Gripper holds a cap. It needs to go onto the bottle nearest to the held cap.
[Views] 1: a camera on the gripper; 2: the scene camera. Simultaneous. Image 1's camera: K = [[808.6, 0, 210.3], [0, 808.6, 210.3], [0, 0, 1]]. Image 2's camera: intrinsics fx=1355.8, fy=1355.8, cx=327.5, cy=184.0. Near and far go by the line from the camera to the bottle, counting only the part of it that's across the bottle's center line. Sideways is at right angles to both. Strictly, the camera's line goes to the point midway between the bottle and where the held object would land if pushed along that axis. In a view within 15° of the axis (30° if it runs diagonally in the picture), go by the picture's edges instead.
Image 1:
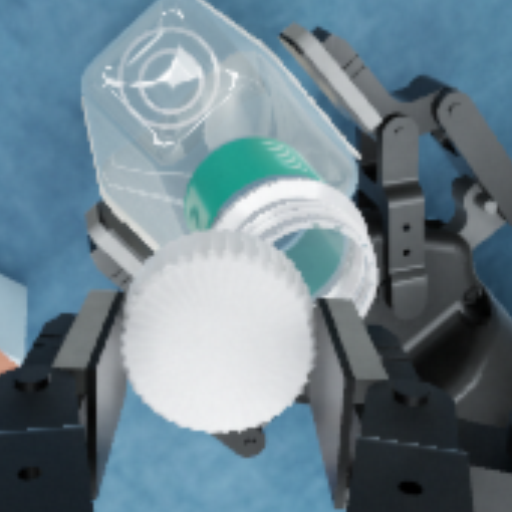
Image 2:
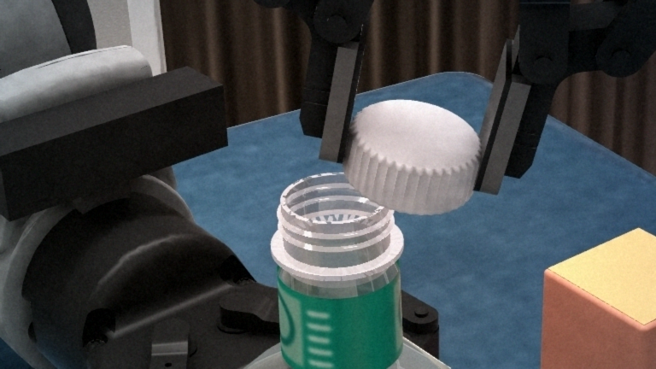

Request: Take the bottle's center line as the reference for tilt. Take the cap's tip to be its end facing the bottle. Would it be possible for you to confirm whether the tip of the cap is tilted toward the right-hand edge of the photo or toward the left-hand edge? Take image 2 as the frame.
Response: It is tilted toward the left-hand edge.

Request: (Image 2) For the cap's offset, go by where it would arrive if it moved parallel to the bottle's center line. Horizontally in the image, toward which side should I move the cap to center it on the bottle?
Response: The left.

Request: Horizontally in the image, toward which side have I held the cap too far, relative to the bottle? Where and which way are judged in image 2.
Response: The right.

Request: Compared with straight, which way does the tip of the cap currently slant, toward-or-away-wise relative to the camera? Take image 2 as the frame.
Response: Away from the camera
